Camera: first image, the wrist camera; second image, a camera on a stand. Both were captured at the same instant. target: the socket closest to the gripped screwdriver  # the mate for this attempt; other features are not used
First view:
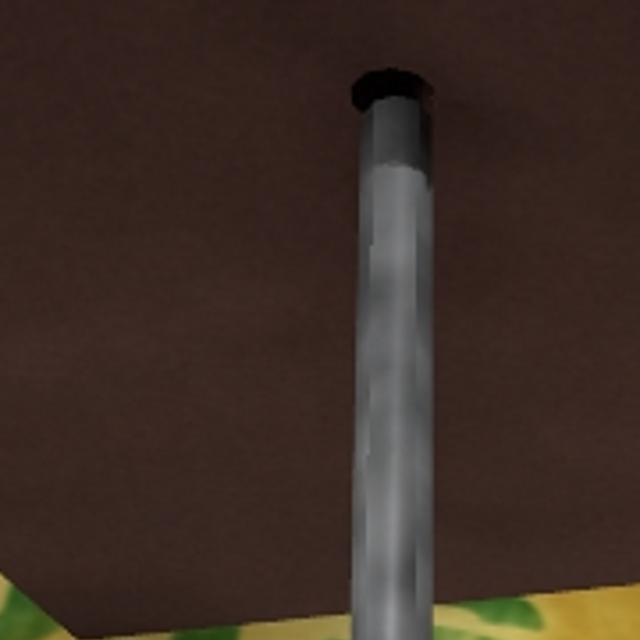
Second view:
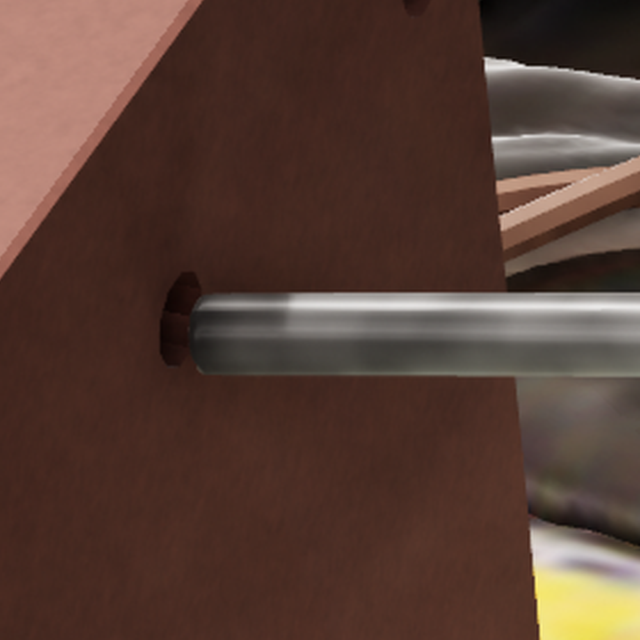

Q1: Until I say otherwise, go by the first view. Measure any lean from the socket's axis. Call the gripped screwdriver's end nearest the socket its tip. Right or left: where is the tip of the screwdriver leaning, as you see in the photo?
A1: left

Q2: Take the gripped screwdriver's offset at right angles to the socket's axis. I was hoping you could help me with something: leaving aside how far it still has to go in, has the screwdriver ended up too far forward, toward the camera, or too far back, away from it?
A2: back

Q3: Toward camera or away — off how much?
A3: 1 mm away from the camera.

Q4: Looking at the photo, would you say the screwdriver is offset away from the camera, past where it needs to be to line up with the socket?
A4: Yes

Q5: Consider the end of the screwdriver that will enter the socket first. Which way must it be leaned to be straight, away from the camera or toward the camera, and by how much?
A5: Toward the camera, 11°

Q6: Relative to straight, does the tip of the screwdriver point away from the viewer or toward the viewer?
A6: away

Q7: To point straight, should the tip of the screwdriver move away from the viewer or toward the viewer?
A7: toward
